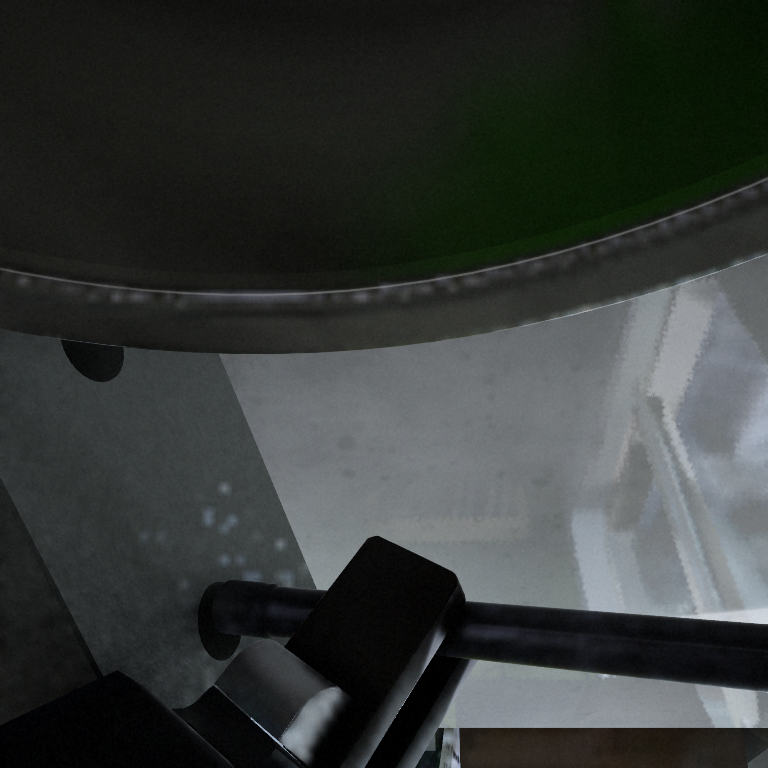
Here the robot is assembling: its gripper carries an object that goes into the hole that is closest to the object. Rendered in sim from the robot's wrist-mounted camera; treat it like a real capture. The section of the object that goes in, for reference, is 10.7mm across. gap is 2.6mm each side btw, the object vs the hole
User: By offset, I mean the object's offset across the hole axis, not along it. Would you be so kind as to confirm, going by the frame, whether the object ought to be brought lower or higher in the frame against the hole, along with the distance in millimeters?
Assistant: Lower, 2.6 mm

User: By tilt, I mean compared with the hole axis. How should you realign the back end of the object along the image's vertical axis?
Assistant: Tilt it up

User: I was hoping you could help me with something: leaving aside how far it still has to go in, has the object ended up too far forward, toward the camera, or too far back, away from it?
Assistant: forward

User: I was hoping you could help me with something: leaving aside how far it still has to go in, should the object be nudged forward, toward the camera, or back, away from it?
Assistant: back

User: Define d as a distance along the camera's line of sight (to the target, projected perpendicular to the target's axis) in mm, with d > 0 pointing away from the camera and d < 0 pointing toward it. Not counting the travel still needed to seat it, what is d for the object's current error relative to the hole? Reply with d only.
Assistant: -1.6
